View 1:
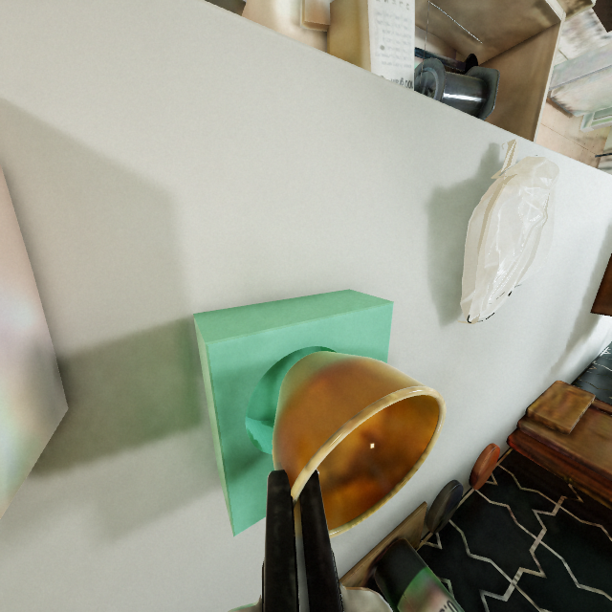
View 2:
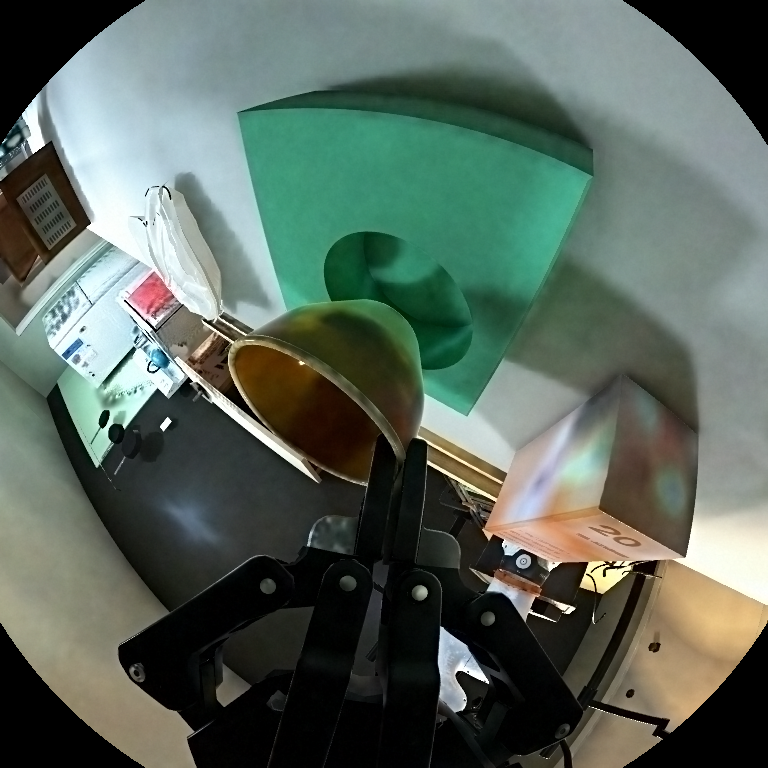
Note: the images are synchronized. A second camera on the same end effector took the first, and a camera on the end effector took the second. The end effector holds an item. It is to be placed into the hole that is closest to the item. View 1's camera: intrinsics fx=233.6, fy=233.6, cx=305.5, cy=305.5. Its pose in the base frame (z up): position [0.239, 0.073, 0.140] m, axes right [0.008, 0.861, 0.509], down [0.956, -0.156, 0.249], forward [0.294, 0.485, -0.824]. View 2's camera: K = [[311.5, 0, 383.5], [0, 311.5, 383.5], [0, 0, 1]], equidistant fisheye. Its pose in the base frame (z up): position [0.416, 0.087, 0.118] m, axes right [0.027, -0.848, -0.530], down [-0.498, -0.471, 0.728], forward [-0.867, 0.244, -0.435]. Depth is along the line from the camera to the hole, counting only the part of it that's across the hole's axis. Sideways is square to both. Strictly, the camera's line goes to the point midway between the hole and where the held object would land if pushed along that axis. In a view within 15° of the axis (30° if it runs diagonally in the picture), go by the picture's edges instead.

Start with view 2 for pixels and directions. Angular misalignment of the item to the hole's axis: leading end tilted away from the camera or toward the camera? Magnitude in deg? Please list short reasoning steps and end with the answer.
Leading end at (379, 335)
50 mm back along its center line: (307, 423)
If it were straight, that would be at (305, 428)
The difference has a component of 4.2 px toward the camera
At about 0.54 px/mm, that's 4.2 / 0.54 = 7.8 mm
Its tail end leans asin(7.8 / 50) = 9° that way, so its leading end points away from the camera
=> 9° away
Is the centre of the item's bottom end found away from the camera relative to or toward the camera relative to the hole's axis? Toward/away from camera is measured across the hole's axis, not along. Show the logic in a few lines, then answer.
View 2: leading end at (379, 335), hole at (391, 308)
View 1: leading end at (311, 379), hole at (303, 401)
Let g be the gap along the axis, d the offset away from view 2's camera, and s the offset to the right in view 2
s ≈ 3.5 mm
In view 2 it looks 11.8 mm out along the axis: 0.79 g + 0.61 d - 0.01 s = 11.8
In view 1 it looks -5.5 mm out along the axis: 0.74 g - 0.39 d - 0.55 s = -5.5
Solving: g = 3.2 mm, d = 15.2 mm
=> Away
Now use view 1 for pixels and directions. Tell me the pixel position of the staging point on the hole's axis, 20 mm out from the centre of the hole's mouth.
(324, 425)
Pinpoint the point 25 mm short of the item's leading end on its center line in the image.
(337, 414)
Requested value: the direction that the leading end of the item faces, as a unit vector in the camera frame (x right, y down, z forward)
[-0.46, -0.40, 0.80]
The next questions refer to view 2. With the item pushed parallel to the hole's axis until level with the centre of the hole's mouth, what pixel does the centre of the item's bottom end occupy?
(383, 330)
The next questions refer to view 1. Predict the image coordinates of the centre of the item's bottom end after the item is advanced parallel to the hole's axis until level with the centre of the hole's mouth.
(308, 376)
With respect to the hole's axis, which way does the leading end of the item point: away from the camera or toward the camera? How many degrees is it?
5° toward
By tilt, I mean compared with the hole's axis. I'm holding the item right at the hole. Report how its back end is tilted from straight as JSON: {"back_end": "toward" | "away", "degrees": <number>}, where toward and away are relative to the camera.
{"back_end": "away", "degrees": 5}
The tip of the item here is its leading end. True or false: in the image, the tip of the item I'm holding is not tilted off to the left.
True
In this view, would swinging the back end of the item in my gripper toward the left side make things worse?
Yes
